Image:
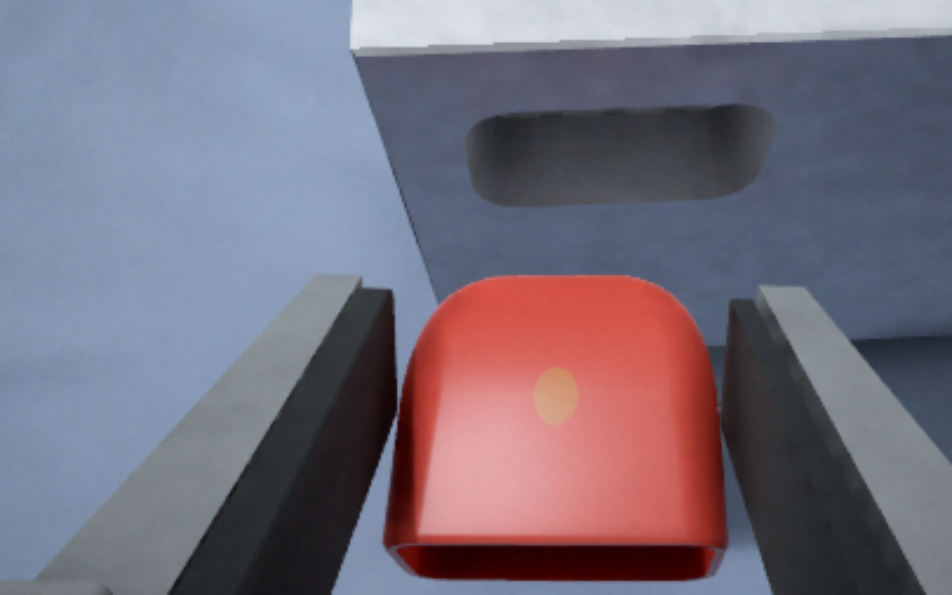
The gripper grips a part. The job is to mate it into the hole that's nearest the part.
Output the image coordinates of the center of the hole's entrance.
[618, 160]
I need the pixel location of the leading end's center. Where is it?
[562, 295]
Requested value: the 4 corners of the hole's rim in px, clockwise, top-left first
[458, 114], [788, 102], [749, 197], [476, 209]
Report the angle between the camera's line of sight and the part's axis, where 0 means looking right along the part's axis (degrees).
62.5 degrees
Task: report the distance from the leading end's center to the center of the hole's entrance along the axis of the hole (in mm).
17.7 mm
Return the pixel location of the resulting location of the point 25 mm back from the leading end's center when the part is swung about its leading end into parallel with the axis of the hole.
[576, 562]
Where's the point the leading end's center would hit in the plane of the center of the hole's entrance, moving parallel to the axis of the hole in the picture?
[554, 138]
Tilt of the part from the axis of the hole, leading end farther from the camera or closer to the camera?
Farther
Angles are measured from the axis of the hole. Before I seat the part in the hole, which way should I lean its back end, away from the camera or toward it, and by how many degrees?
Away from the camera, by 6.6 degrees.
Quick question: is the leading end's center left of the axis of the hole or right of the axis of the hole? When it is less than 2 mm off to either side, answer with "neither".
Left
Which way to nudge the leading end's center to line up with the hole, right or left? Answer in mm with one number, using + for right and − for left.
6.8
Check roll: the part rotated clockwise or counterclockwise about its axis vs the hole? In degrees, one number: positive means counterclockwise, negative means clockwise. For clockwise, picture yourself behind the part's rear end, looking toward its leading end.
3.0
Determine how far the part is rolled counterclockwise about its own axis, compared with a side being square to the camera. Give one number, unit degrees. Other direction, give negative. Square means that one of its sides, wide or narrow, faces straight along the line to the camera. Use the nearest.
3.4
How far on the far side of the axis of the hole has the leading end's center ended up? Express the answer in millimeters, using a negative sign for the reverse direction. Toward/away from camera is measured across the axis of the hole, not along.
-5.7
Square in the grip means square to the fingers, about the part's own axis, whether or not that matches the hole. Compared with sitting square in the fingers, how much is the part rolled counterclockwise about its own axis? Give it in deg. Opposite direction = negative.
3.8
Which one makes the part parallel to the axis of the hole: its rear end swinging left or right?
Right
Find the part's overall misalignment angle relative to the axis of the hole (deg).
7.4 degrees
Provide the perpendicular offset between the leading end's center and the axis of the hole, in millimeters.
8.8 mm
